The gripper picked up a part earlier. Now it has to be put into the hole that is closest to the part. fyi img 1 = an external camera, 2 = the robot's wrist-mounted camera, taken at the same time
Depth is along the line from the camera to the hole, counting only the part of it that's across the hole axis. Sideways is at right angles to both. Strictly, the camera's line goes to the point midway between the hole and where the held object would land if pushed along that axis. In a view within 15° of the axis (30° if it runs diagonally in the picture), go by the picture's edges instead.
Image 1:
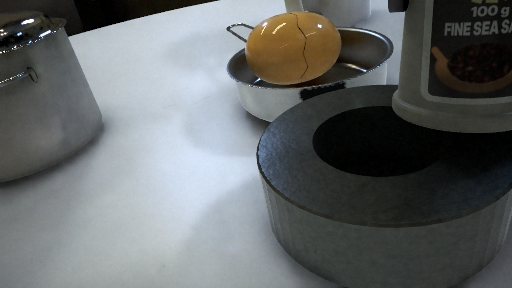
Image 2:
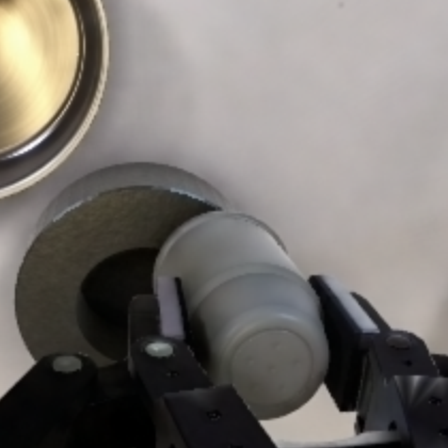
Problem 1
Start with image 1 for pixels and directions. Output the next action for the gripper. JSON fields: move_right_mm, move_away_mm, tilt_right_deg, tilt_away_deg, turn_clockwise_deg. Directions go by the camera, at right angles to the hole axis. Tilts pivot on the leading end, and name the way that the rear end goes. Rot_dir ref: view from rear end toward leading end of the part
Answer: {"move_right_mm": -27.1, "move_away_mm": -11.8, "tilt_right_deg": 0, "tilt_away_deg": -9, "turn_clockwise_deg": 0}
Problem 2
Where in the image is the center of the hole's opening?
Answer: [376, 136]
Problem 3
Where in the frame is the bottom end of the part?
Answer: [461, 109]
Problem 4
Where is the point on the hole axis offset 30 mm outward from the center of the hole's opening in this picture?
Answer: [376, 58]
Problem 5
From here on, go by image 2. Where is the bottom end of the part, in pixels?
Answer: [221, 277]
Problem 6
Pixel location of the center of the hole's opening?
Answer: [142, 309]
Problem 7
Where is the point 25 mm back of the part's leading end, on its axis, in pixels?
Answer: [235, 302]
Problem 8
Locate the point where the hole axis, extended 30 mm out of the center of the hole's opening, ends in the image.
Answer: [147, 357]
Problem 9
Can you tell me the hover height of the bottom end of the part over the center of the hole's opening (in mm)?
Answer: 5.6
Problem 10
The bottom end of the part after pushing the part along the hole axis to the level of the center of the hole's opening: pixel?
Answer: [219, 270]
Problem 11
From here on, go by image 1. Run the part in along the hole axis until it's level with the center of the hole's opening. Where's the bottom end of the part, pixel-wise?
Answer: [459, 122]
